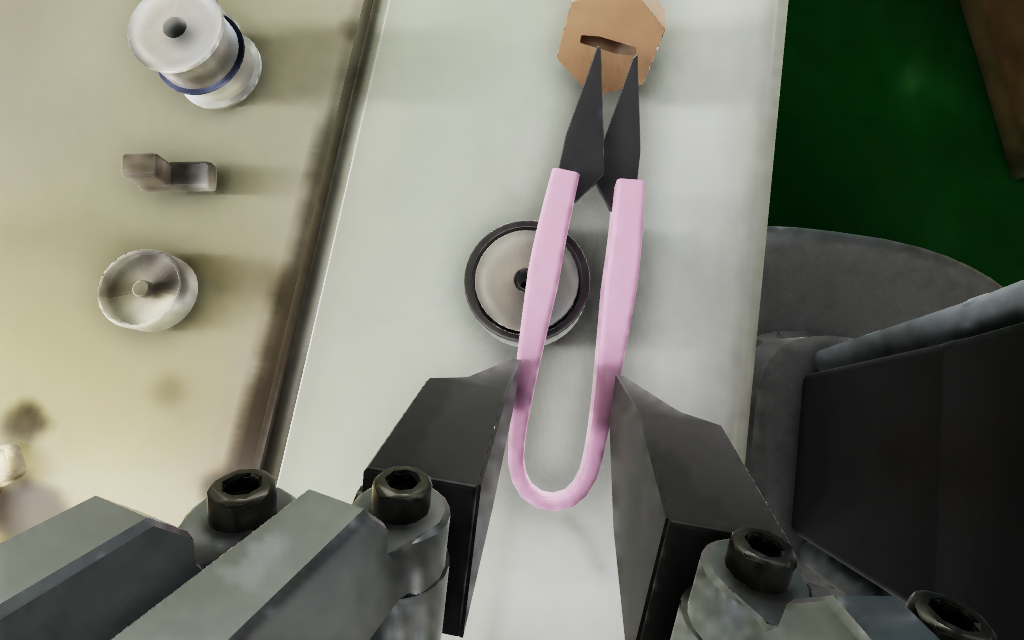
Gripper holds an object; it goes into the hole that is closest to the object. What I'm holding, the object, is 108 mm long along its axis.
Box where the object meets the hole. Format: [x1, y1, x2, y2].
[470, 0, 750, 280]
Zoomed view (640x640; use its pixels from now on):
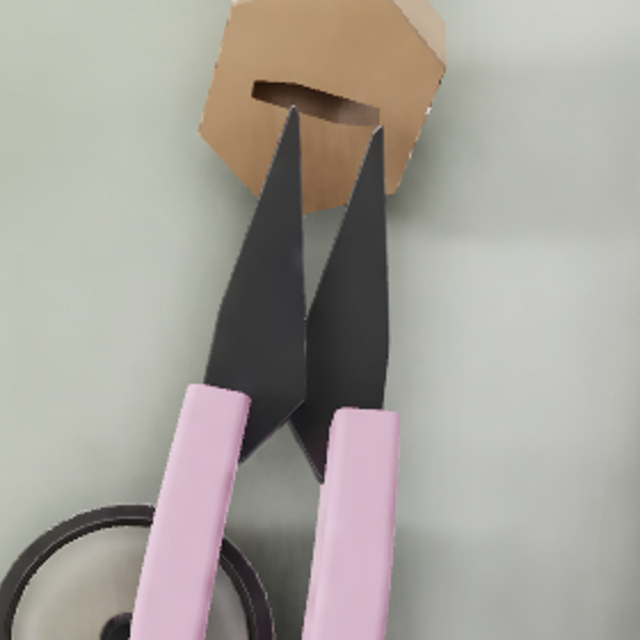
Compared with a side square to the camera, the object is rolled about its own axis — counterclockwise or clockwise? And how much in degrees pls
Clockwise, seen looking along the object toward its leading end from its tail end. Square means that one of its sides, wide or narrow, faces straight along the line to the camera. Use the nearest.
11.5° clockwise
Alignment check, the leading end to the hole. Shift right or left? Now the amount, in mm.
2 mm left
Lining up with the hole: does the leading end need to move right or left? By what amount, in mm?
2 mm left
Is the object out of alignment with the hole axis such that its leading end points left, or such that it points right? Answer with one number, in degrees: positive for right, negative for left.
1.1
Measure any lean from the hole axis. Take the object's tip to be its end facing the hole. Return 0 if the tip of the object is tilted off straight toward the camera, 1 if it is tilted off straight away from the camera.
0
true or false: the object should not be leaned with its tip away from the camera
false
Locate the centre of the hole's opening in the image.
(317, 103)
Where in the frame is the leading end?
(336, 118)
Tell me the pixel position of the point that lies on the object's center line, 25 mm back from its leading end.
(302, 332)
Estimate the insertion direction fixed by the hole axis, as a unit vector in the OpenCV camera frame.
[0.18, -0.73, 0.65]
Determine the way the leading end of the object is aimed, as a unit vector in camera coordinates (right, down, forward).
[0.18, -0.97, 0.17]
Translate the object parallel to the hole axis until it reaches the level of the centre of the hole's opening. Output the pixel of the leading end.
(338, 106)
